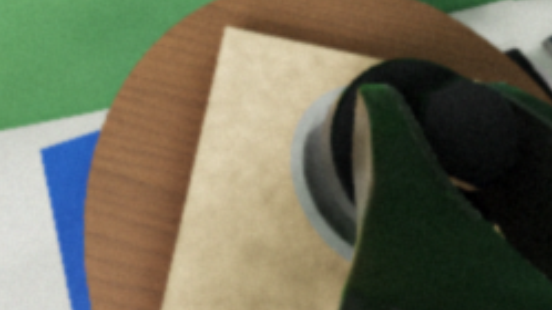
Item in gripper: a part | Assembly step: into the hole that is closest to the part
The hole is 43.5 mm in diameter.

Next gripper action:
Swing the part's tail end 5 degrees right and 15 degrees up in the image, pivoting on its bottom. Shift the part 2.7 mm left and 2.0 mm down in the image. Then guide it straight in.
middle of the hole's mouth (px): (384, 170)
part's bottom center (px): (401, 153)
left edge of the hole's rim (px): (302, 166)
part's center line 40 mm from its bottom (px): (465, 131)
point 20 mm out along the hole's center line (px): (411, 140)
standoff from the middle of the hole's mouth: 6.6 mm
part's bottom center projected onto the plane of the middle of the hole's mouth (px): (392, 163)
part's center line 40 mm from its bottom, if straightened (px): (471, 78)
